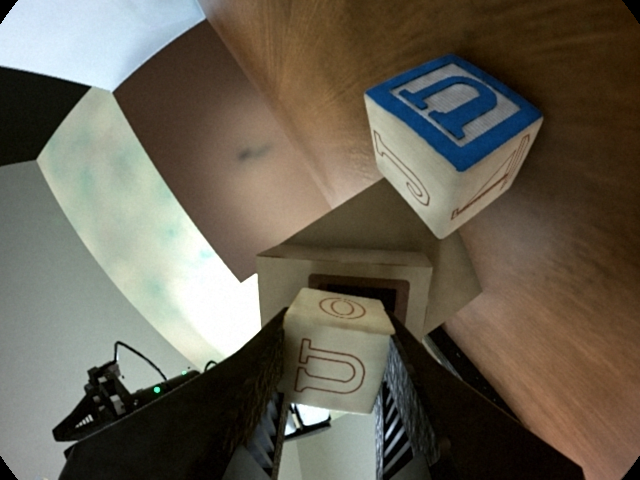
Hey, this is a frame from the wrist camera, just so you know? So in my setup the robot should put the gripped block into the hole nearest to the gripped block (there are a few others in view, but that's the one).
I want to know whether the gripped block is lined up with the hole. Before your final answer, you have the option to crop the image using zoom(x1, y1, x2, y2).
zoom(220, 230, 450, 460)
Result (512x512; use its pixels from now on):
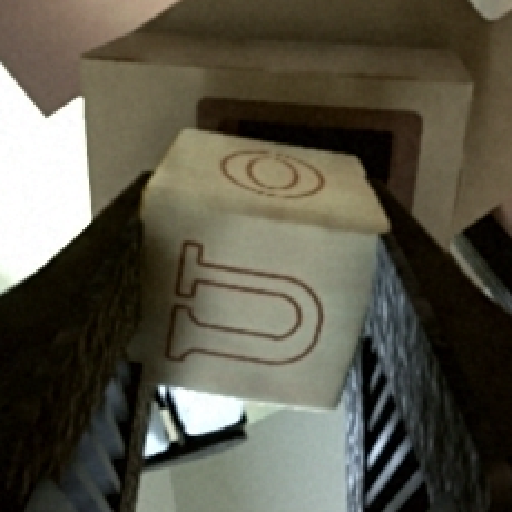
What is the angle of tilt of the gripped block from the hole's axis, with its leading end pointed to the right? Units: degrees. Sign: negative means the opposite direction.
-7
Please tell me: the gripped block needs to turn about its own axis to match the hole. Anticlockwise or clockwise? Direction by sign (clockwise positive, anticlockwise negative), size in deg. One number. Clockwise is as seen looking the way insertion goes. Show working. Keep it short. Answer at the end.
Across its leading end, its midline runs from (169, 207) to (342, 236)
Matched to the hole, that would run from (168, 218) to (344, 226)
So it's rolled about 8° clockwise
=> -8
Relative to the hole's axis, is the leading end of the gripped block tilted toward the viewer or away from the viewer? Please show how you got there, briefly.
If it were straight, the gripped block would be seen about 31° from end-on
It's seen about 23° from end-on
Its rear end leans 31 - 23 = 8° toward the viewer, so its leading end points away from the viewer
=> away
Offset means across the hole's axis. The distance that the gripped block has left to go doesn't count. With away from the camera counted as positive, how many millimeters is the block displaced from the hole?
2.0 mm
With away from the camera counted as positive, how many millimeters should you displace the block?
-2.0 mm
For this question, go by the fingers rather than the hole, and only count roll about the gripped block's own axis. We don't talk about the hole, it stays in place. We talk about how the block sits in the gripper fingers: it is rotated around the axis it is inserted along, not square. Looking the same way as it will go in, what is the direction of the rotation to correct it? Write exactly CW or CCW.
CCW
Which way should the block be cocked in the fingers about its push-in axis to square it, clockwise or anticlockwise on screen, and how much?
anticlockwise, 7°
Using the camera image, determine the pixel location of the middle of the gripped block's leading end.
(255, 223)
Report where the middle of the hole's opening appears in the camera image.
(302, 207)
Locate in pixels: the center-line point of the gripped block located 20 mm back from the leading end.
(251, 278)
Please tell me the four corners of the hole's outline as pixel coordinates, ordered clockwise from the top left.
(217, 118), (399, 131), (380, 287), (216, 269)
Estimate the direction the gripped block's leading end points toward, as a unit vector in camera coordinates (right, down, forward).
[0.09, -0.06, 0.99]
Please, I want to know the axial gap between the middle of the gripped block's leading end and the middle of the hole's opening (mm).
7.2
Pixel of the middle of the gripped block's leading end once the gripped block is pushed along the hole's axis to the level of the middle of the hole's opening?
(263, 205)
